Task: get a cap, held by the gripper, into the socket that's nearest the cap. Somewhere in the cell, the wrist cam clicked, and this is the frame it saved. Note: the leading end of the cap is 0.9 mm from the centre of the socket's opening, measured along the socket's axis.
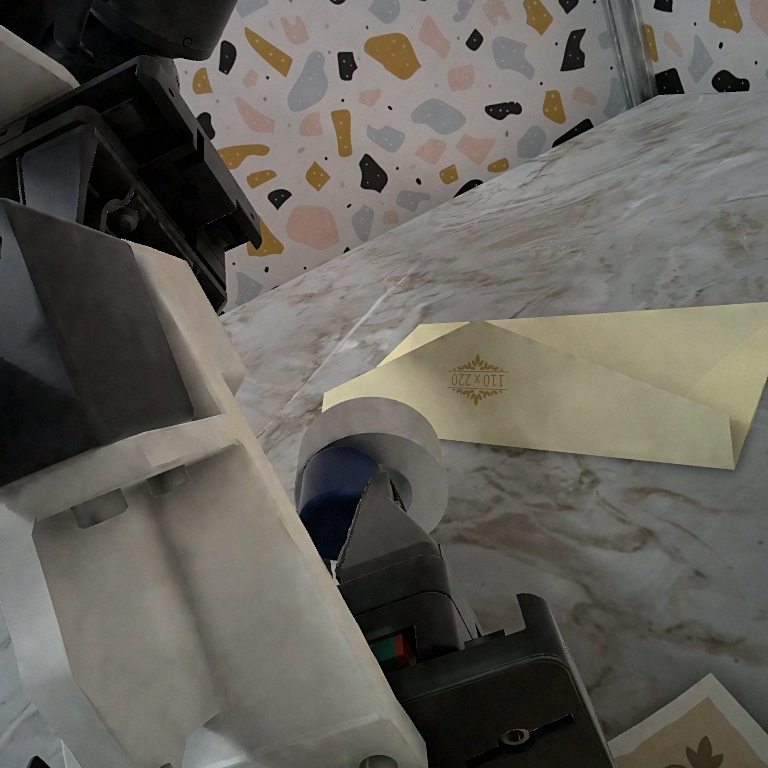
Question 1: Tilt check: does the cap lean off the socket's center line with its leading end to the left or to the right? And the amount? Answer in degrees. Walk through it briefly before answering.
Leading end at (343, 479)
20 mm back along its center line: (341, 518)
If it were straight, that would be at (342, 519)
The difference has a component of 0.7 px to the left
At about 3.33 px/mm, that's 0.7 / 3.33 = 0.2 mm
Its tail end leans asin(0.2 / 20) = 1° that way, so its leading end points to the right
Answer: Right, 1 degree
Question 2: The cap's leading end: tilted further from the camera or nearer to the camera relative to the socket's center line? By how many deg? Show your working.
If it were straight, the cap would be seen about 36° from end-on
It's seen about 35° from end-on
Its tail end leans 36 - 35 = 1° nearer to the camera, so its leading end points further from the camera
Answer: Further, 1 degree
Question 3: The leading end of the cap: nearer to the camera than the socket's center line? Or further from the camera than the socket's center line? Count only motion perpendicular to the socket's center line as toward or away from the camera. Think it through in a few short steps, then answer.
Leading end at (343, 479), socket at (372, 497)
Gap along the axis ≈ 0.9 mm
Pushed straight in, it lands at (343, 477)
Its miss has a component of 20.1 px nearer to the camera
Scale that way ≈ 2.42 px/mm
Offset = 20.1 / 2.42 = 8.3 mm
Answer: Nearer
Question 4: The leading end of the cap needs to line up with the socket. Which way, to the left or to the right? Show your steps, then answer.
Leading end at (343, 479), socket at (372, 497)
Gap along the axis ≈ 0.9 mm
Pushed straight in, it lands at (343, 477)
Its miss has a component of 28.8 px to the left
Scale that way ≈ 2.99 px/mm
Offset = 28.8 / 2.99 = 9.6 mm
Answer: Right
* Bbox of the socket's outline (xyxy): [331, 463, 412, 528]
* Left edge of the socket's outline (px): (331, 498)
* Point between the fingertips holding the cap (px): (348, 503)
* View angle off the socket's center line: 38 degrees
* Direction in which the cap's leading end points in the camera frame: [-0.04, -0.44, 0.90]
